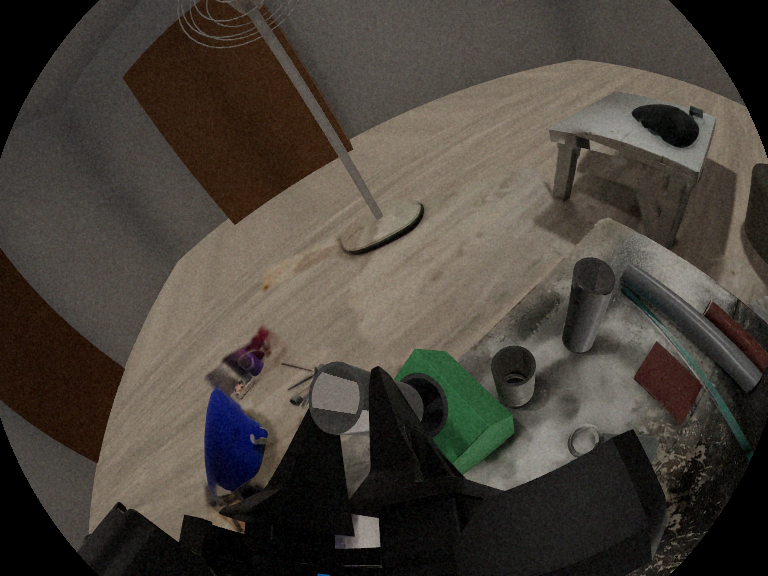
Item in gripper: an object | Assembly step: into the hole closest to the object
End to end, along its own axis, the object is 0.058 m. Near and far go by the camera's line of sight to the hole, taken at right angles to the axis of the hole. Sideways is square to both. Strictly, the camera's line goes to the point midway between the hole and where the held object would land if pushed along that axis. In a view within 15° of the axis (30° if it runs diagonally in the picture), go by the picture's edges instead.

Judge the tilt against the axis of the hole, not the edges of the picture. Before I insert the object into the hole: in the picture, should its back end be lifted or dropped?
Dropped
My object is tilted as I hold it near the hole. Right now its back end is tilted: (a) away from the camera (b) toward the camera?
b
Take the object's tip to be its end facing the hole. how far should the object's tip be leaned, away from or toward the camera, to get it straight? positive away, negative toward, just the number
-13.2°
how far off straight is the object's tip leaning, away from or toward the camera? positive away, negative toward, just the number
+13.2°
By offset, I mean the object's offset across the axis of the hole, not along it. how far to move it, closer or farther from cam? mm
closer, 2.0 mm
